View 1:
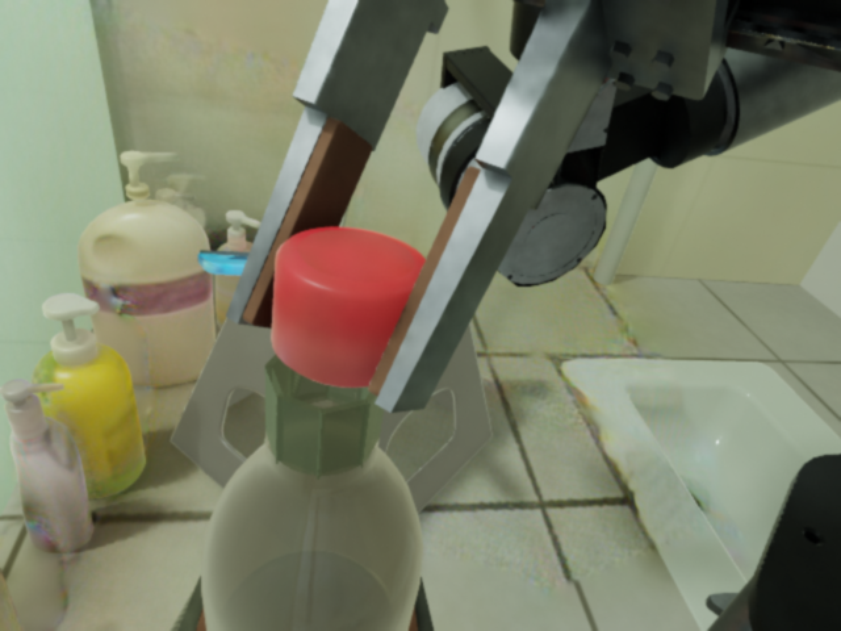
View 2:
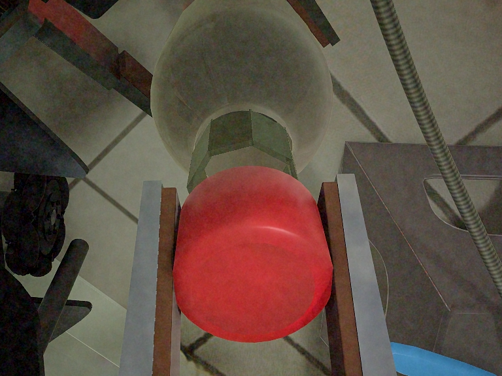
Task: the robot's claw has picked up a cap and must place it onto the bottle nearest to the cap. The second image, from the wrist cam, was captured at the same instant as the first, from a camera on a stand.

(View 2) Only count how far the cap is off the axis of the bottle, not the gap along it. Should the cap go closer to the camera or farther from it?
Closer
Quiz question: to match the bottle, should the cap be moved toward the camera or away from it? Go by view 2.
Toward it
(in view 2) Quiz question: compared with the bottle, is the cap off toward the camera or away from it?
Away from it
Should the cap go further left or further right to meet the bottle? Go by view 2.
left
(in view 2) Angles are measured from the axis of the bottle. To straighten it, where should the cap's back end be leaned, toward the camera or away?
It should be leaned toward the camera.
